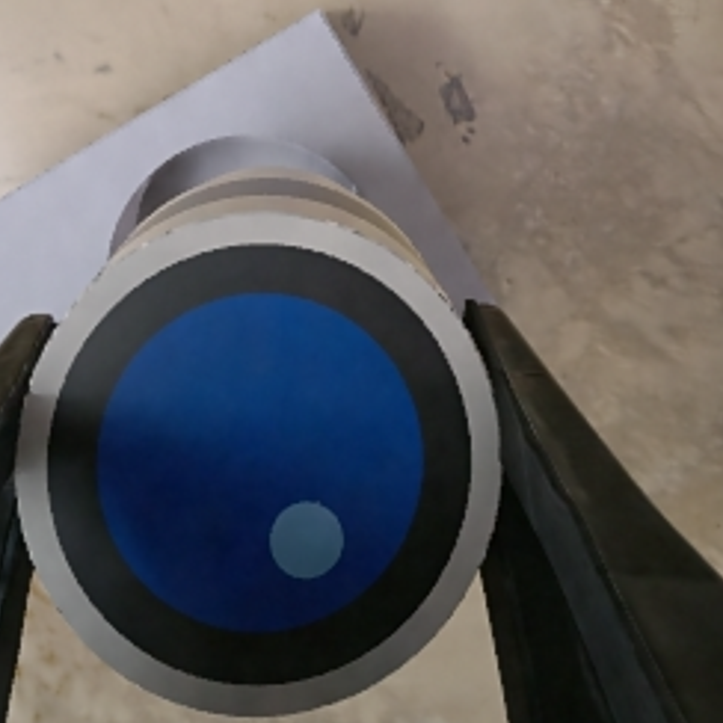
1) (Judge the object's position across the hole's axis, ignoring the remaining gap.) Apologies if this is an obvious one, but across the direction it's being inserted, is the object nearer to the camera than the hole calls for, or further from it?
nearer

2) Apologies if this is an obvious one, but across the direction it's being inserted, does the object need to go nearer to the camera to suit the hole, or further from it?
further

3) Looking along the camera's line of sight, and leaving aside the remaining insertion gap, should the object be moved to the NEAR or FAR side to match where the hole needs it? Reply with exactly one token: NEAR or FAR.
FAR

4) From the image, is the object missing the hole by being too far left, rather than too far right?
No

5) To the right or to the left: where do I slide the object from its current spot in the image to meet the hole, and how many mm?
To the left, 5 mm

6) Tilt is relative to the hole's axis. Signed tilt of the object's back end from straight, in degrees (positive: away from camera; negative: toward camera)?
-2°

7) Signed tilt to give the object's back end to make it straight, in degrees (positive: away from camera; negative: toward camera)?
+2°

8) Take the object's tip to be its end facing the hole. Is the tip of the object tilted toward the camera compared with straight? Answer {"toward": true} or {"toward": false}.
{"toward": false}
